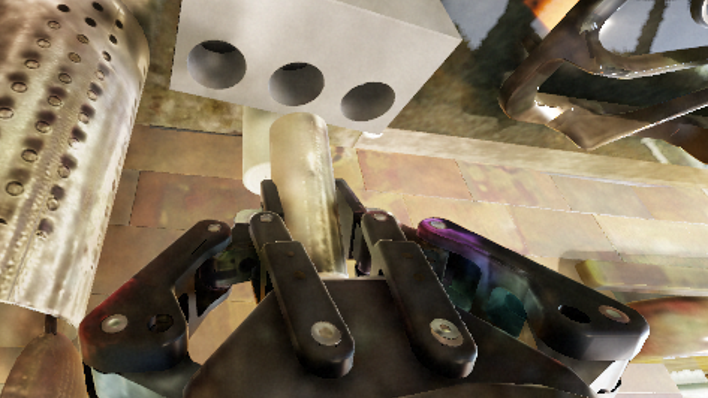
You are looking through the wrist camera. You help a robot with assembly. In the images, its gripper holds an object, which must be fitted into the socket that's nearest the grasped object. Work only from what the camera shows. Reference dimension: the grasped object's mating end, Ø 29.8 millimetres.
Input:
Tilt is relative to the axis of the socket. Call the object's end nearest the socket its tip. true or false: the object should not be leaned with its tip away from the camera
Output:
false
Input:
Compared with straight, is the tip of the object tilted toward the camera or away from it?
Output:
The tip is tilted 4° toward the camera.
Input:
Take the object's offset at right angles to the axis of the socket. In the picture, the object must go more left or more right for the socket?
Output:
More right
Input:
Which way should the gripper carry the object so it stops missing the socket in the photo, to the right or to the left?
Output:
It should carry it to the right.
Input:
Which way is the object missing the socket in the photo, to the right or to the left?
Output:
It's missing it to the left.
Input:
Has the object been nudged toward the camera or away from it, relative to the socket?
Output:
Away from it
